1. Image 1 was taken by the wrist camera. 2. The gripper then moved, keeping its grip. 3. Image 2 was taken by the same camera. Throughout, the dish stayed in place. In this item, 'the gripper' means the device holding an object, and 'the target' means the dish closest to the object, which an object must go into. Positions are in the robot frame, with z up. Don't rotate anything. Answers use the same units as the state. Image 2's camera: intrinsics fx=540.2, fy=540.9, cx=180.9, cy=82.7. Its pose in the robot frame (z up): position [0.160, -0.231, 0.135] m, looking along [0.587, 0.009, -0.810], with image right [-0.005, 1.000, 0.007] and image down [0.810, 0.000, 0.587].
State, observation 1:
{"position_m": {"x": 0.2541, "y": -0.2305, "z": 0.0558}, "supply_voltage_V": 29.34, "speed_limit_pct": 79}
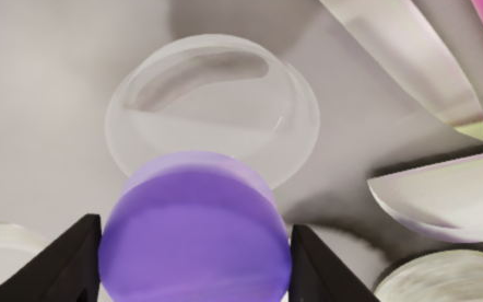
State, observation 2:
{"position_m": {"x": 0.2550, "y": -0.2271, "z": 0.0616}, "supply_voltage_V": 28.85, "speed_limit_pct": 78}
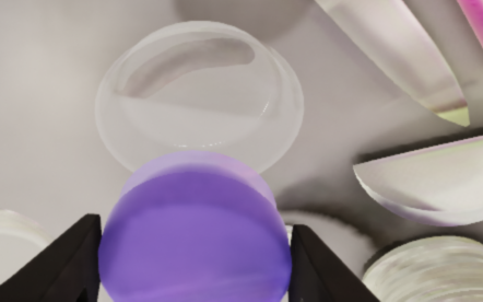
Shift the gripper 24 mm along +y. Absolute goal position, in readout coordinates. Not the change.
{"x": 0.2550, "y": -0.2031, "z": 0.0616}

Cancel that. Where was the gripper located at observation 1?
{"x": 0.2541, "y": -0.2305, "z": 0.0558}
